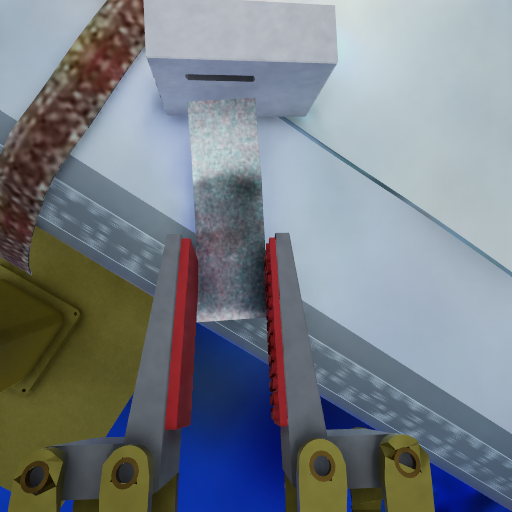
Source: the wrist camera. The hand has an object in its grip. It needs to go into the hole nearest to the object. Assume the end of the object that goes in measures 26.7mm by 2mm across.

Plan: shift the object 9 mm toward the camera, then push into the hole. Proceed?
Not yet. That move goes the wrong way. Roll the object 6° clockwise, as seen from its back end. Shift the object 9 mm away from the camera. Then slide it straight in.
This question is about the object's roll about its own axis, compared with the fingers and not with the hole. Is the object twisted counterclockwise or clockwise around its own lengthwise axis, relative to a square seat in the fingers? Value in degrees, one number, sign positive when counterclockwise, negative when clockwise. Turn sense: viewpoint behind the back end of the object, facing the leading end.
1
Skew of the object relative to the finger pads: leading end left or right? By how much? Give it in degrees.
Left, 2°
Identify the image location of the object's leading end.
[221, 99]
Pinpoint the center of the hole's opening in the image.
[220, 78]
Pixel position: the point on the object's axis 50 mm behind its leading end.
[227, 228]
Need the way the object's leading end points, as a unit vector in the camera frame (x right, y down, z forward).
[-0.05, -1.00, 0.02]
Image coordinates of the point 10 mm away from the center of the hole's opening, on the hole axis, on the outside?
[221, 101]
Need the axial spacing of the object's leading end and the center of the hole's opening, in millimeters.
14 mm
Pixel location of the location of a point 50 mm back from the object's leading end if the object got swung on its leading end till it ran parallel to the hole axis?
[227, 228]
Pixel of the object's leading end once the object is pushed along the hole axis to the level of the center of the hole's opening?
[219, 63]
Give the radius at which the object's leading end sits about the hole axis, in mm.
9 mm
